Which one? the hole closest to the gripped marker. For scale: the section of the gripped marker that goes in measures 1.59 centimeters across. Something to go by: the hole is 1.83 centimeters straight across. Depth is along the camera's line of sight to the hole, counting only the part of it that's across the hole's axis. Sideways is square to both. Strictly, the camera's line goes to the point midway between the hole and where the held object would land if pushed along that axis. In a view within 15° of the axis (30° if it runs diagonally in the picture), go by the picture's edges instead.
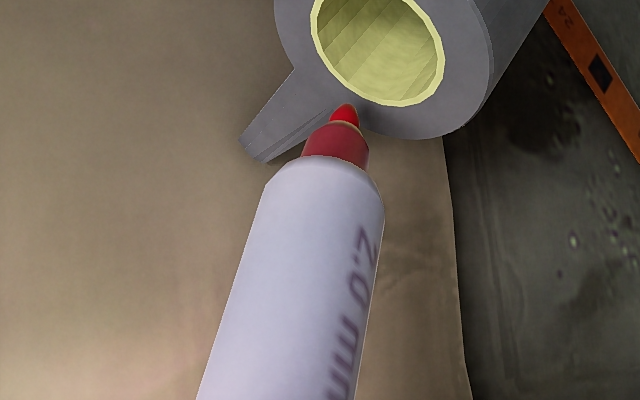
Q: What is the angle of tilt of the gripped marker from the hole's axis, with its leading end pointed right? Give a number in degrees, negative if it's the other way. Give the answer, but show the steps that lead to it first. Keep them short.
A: Leading end at (347, 108)
30 mm back along its center line: (307, 274)
If it were straight, that would be at (230, 255)
The difference has a component of 69.3 px right
At about 8.28 px/mm, that's 69.3 / 8.28 = 8.4 mm
Its back end leans asin(8.4 / 30) = 16° that way, so its leading end points left
So: -16

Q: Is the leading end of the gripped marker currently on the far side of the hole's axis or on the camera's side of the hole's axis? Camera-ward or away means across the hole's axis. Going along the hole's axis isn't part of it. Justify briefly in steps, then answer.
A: Leading end at (347, 108), hole at (375, 45)
Gap along the axis ≈ 3.3 mm
Pushed straight in, it lands at (358, 94)
Its miss has a component of 47.8 px away from the camera
Scale that way ≈ 4.89 px/mm
Offset = 47.8 / 4.89 = 9.8 mm
So: Far side

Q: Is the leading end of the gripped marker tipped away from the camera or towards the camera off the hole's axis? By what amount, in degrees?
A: Away, 11°
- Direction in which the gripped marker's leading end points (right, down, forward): [0.19, -0.74, 0.65]
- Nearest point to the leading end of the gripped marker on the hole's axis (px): (363, 59)
